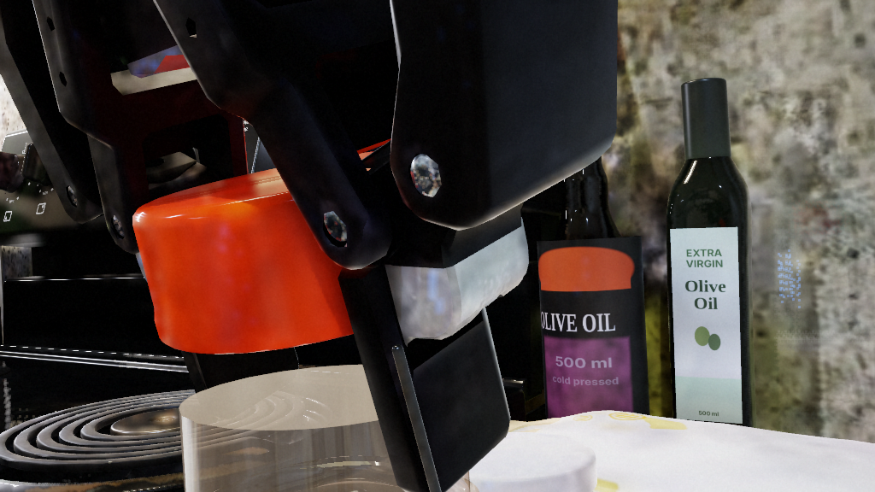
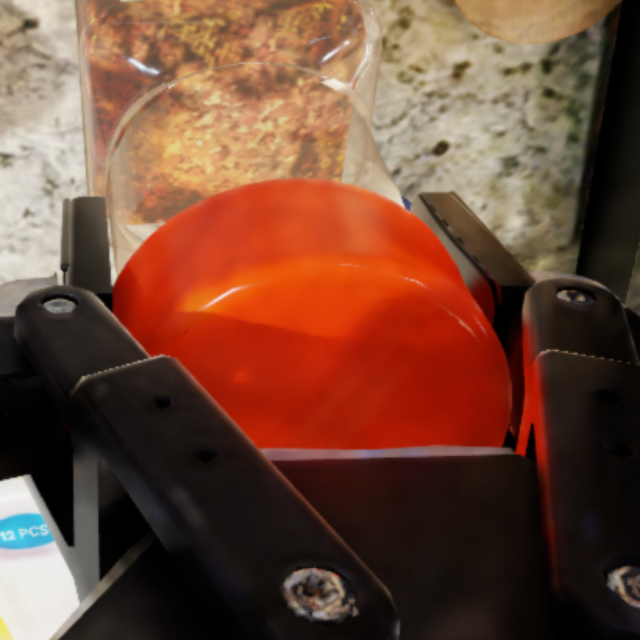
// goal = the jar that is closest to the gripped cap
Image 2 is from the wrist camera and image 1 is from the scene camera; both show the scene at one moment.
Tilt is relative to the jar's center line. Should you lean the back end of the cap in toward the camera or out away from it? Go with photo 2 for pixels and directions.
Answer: away
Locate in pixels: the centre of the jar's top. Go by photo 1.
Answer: [325, 389]
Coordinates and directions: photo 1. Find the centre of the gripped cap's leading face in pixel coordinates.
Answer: [322, 293]
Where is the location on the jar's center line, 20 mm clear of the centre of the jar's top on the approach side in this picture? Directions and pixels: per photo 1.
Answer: [319, 280]
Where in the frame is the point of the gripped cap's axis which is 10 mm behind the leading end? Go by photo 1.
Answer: [310, 241]
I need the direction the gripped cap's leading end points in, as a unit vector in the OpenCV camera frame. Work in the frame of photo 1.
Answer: [0.18, 0.96, 0.22]
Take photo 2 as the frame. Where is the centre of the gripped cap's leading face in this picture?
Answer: [281, 337]
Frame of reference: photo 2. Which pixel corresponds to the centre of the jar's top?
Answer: [262, 257]
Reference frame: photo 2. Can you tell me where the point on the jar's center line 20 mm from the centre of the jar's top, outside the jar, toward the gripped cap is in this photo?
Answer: [288, 349]
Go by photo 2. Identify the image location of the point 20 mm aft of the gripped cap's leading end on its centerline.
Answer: [308, 425]
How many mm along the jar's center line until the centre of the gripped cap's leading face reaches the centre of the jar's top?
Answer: 18 mm
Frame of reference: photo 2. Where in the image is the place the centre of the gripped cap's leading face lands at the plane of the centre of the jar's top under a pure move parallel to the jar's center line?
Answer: [258, 257]
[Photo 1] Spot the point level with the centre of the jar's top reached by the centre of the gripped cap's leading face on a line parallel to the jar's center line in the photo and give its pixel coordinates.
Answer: [327, 390]
